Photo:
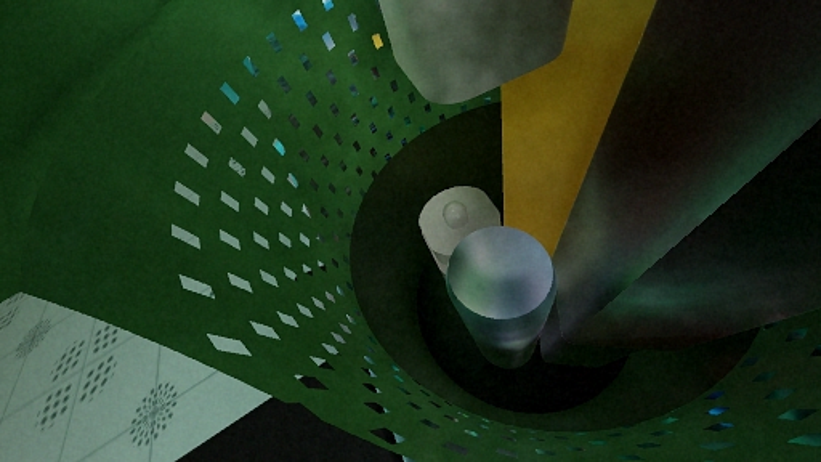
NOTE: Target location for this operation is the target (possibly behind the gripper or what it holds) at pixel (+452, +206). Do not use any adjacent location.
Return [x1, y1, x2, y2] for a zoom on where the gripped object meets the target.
[350, 0, 640, 290]
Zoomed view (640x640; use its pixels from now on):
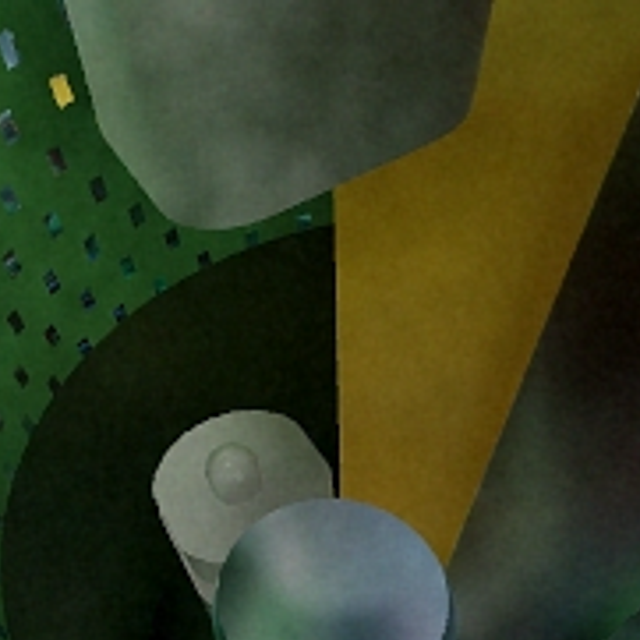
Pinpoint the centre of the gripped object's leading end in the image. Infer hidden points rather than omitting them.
(265, 112)
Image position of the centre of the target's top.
(227, 454)
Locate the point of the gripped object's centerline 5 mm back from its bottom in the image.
(258, 25)
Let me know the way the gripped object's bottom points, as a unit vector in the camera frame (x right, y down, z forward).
[0.26, 0.51, 0.82]
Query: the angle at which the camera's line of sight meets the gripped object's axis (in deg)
63.7 degrees
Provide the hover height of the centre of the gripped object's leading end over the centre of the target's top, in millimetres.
31 mm
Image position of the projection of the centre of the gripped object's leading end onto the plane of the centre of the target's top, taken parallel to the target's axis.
(300, 407)
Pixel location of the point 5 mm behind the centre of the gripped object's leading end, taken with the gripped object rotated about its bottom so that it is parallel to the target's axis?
(255, 26)
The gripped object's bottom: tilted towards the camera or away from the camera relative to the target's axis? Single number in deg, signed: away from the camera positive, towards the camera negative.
+0.5
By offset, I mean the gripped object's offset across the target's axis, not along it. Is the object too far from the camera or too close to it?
Too far from the camera, by 4 mm.
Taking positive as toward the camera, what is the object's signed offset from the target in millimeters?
-4 mm
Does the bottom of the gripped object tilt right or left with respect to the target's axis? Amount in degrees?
Left, 2.2 degrees
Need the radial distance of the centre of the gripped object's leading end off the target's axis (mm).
9 mm
